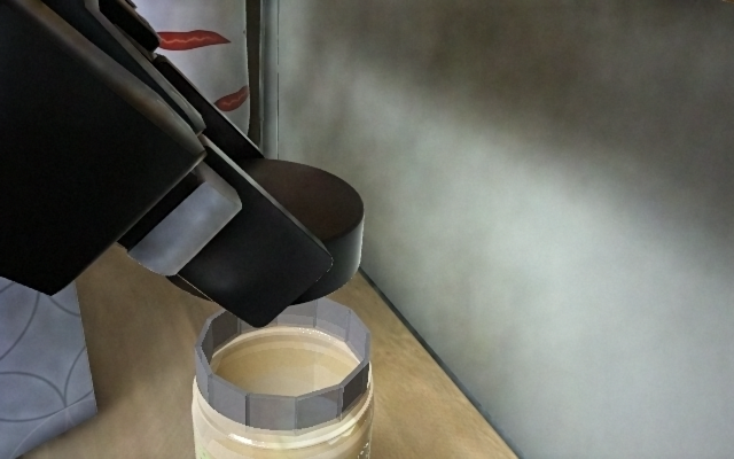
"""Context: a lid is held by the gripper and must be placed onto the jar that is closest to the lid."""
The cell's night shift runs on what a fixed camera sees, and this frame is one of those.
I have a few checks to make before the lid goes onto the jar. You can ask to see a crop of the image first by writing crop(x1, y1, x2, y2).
crop(60, 59, 460, 459)
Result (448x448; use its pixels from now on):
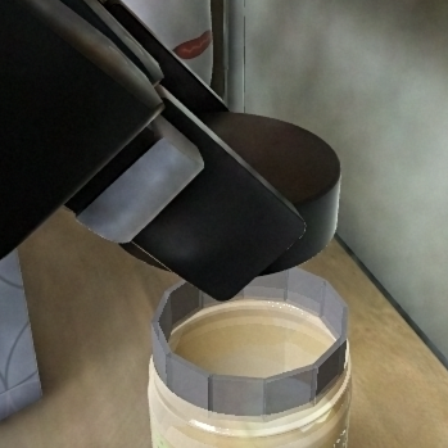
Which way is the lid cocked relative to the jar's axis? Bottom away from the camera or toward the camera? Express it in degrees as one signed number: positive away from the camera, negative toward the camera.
1
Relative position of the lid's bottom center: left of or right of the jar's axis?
left
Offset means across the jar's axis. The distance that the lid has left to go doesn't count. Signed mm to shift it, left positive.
-6.2 mm
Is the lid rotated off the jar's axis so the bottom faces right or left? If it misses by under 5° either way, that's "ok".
ok
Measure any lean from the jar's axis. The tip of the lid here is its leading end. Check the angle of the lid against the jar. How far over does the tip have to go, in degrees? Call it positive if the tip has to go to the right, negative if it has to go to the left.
+2°
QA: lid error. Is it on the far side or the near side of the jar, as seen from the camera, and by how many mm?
Far side, 10.4 mm
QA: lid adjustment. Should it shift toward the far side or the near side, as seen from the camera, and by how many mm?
Near side, 10.4 mm
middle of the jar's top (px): (252, 313)
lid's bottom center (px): (225, 213)
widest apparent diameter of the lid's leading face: 229 px
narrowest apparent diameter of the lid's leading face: 116 px
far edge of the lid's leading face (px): (227, 163)
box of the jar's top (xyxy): [153, 260, 348, 381]
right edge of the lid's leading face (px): (336, 216)
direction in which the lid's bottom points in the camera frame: [-0.11, 0.88, 0.47]
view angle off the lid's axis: 59°
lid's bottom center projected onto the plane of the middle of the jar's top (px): (225, 286)
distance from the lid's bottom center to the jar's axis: 12.1 mm
